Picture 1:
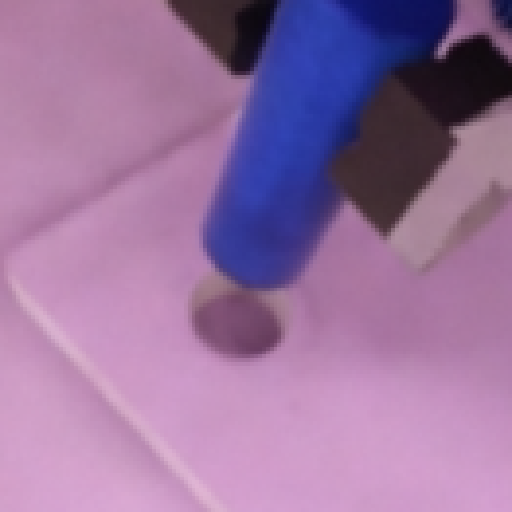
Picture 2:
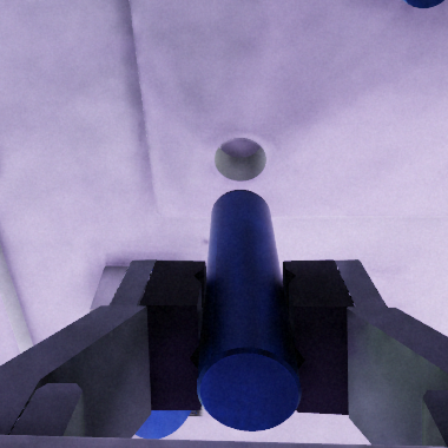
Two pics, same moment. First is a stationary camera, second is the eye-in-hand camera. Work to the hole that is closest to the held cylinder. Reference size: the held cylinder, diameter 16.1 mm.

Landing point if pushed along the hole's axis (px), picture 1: (243, 308)
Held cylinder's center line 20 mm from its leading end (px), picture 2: (243, 265)

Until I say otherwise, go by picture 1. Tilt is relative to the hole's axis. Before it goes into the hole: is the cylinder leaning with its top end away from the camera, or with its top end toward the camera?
away

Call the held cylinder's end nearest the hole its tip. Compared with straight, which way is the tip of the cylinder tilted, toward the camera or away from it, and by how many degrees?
Toward the camera, 8°
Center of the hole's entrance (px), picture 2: (240, 160)
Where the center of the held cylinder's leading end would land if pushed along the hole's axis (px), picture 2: (239, 159)

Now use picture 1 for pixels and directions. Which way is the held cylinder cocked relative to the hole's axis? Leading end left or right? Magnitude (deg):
Left, 7°

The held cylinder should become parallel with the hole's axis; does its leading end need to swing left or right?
Right
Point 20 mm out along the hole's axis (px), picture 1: (252, 261)

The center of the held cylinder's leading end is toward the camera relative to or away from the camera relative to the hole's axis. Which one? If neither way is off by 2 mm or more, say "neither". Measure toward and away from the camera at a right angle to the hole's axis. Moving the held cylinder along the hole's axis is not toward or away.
neither

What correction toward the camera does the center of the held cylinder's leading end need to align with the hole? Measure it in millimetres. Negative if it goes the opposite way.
0
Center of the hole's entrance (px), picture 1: (241, 310)
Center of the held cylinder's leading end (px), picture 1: (257, 241)
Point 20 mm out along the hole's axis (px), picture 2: (241, 201)
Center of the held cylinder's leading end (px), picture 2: (241, 215)
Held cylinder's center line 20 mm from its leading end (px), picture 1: (297, 157)
